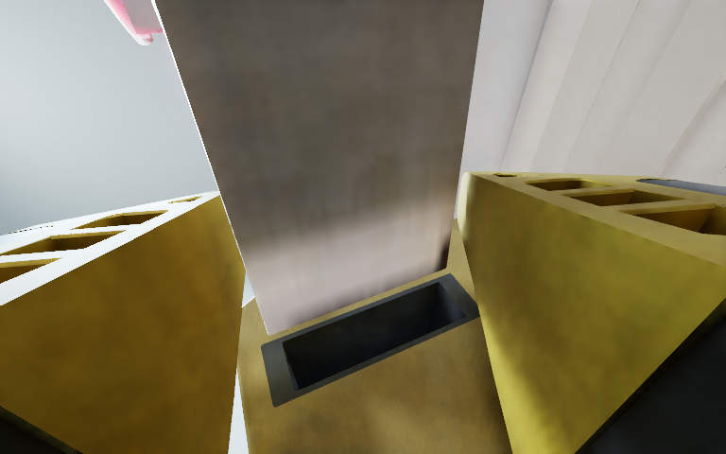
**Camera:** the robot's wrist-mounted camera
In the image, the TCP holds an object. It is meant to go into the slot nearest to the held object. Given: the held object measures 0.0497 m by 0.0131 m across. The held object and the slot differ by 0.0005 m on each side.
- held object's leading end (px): (356, 283)
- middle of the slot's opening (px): (376, 329)
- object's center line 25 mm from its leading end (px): (349, 203)
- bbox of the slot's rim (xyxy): [281, 281, 466, 392]
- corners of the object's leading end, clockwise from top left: (258, 298), (420, 243), (447, 269), (268, 337)
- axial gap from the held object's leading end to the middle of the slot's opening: 12.5 mm
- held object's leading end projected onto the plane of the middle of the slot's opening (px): (357, 310)

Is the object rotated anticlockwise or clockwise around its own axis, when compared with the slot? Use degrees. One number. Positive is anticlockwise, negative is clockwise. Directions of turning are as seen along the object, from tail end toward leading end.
1.3

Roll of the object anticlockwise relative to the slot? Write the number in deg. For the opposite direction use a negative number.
1.3

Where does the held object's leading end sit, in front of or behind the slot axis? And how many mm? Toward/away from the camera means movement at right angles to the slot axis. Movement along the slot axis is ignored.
6.3 mm behind

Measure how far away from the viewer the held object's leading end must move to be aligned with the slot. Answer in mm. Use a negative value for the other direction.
-6.3

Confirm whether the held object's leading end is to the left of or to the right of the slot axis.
left

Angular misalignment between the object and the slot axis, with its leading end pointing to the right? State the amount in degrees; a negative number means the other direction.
1.4

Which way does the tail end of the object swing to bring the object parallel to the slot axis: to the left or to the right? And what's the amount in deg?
1.4° right

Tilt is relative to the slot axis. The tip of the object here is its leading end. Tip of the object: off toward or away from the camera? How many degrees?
Toward, 6.4°

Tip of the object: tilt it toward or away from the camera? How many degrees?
Away, 6.4°
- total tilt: 6.6°
